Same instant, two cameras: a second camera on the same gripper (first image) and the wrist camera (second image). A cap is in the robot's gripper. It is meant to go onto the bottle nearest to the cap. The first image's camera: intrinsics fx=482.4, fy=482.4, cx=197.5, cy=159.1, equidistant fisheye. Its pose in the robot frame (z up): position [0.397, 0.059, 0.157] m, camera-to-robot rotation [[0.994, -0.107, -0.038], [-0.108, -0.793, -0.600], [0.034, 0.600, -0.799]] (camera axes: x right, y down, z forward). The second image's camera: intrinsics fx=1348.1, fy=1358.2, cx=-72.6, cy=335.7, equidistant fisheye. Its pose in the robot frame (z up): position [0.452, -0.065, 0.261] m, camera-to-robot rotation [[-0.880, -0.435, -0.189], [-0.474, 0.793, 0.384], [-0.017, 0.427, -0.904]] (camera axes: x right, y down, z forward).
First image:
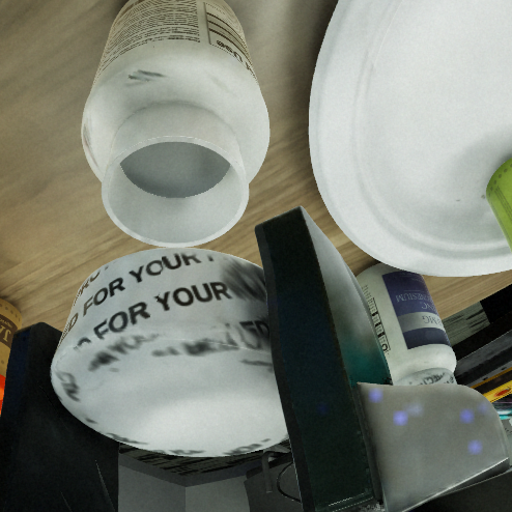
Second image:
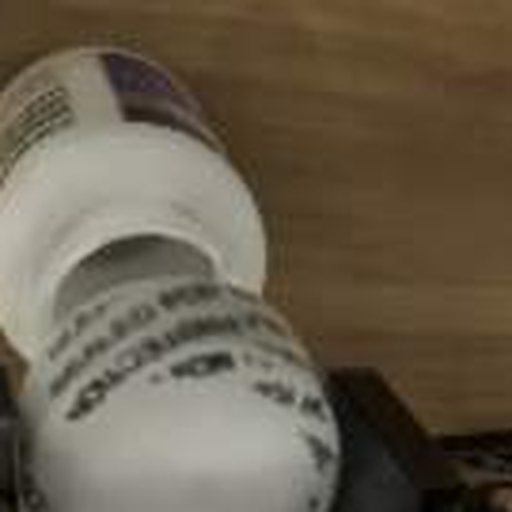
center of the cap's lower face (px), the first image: (191, 324)
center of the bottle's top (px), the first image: (175, 197)
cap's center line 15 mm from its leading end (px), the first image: (184, 401)
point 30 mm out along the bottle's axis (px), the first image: (175, 318)
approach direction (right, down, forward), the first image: [-0.03, -0.60, 0.80]
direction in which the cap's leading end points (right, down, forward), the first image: [0.06, -0.52, 0.85]
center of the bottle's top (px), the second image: (143, 323)
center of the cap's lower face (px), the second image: (167, 401)
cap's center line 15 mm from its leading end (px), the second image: (186, 476)
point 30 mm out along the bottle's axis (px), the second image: (173, 423)
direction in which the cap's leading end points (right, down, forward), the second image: [-0.01, -0.54, 0.84]
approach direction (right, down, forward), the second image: [0.02, -0.43, 0.90]
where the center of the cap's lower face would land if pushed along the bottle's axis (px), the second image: (138, 304)
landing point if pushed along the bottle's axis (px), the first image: (187, 204)

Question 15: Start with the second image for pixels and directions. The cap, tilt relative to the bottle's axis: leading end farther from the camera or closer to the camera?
closer

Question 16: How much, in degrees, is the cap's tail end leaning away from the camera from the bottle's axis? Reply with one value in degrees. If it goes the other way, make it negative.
+7

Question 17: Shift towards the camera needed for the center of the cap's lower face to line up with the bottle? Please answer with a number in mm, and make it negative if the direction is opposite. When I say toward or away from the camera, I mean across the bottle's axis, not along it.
-3.2

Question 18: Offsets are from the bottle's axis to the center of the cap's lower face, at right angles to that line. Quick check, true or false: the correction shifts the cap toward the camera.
False
